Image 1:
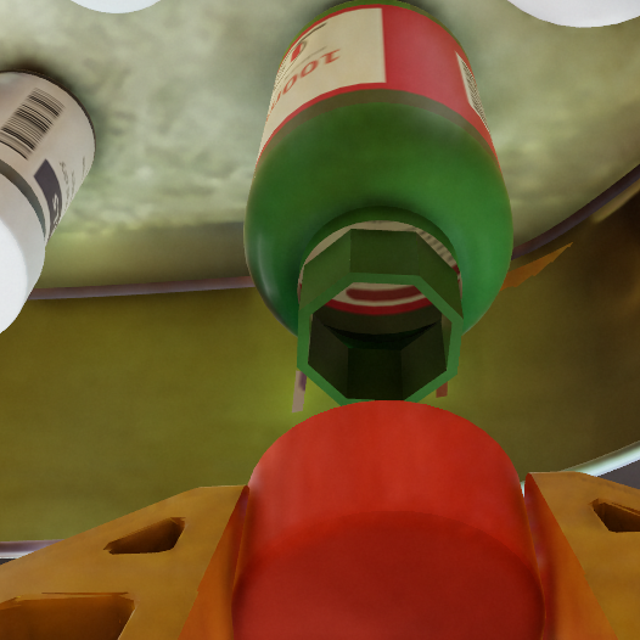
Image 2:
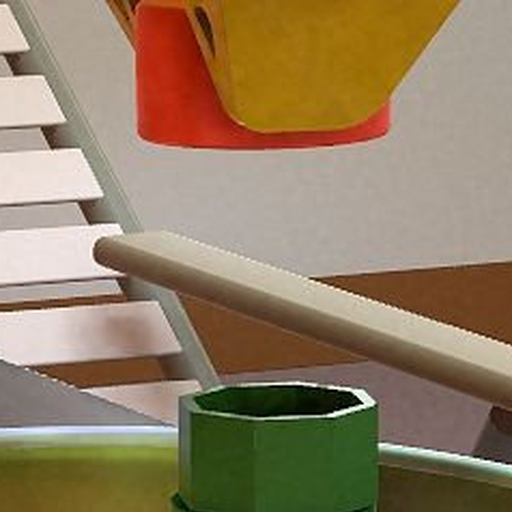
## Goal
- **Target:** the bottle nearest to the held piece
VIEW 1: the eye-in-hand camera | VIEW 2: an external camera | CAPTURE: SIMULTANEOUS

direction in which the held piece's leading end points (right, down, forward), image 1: [-0.02, -0.43, 0.90]
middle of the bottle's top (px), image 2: [277, 400]
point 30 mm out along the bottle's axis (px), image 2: [277, 126]
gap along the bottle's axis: 29 mm
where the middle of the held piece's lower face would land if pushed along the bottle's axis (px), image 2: [263, 400]
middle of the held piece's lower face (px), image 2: [263, 134]
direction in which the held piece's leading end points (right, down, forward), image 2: [0.02, 0.98, 0.19]
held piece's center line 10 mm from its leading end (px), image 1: [386, 591]
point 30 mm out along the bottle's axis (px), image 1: [381, 526]
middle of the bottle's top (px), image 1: [378, 344]
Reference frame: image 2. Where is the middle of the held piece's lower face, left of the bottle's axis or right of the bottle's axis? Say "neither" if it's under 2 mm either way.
neither
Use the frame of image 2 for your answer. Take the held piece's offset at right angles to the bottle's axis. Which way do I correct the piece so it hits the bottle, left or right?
right
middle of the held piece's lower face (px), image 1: [384, 508]
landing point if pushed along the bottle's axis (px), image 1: [380, 334]
